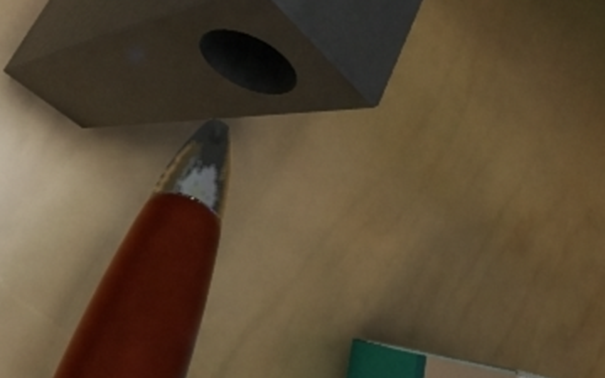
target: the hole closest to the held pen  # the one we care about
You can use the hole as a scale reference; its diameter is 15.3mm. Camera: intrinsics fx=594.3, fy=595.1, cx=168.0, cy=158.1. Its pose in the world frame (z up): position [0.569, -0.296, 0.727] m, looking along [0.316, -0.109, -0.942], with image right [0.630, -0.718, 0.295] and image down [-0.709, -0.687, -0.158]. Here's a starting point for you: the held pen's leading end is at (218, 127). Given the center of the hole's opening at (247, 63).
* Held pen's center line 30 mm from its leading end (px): (138, 325)
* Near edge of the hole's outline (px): (259, 38)
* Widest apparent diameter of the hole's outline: 106 px
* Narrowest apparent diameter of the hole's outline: 51 px
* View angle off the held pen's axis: 51°
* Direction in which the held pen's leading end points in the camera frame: [0.34, -0.76, 0.56]
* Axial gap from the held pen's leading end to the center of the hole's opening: 10.8 mm
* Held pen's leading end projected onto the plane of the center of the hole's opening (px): (250, 64)
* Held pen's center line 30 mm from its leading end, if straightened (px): (115, 329)

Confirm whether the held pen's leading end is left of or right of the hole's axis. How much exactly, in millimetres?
Right, 0.4 mm

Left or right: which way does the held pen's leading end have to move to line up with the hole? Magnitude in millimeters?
Left, 0.4 mm

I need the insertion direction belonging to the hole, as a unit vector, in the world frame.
[0.97, 0.23, 0.00]

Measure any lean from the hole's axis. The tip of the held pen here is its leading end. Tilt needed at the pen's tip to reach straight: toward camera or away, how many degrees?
Toward, 18°

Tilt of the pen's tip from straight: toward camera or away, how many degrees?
Away, 18°

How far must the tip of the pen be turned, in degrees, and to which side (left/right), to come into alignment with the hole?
4 degrees, right

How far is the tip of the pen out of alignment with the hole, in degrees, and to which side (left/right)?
4 degrees, left
